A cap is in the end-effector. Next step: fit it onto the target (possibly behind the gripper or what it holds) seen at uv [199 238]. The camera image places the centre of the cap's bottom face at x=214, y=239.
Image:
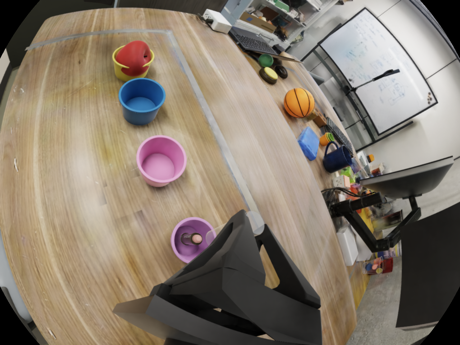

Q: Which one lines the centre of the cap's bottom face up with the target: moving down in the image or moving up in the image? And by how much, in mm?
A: 1 mm up

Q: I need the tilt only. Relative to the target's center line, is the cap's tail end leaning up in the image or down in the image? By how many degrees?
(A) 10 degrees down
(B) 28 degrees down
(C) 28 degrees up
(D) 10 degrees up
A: D

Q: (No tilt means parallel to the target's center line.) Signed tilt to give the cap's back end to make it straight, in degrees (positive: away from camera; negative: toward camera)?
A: -7°
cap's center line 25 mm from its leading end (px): x=229, y=233
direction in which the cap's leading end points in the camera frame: [-0.57, 0.48, 0.66]
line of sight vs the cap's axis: 33 degrees

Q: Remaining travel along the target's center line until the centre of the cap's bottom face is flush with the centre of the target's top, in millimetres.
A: Unclear from this far: roughly 20 to 42 mm. A closer look would help.
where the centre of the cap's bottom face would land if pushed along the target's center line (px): x=201, y=239
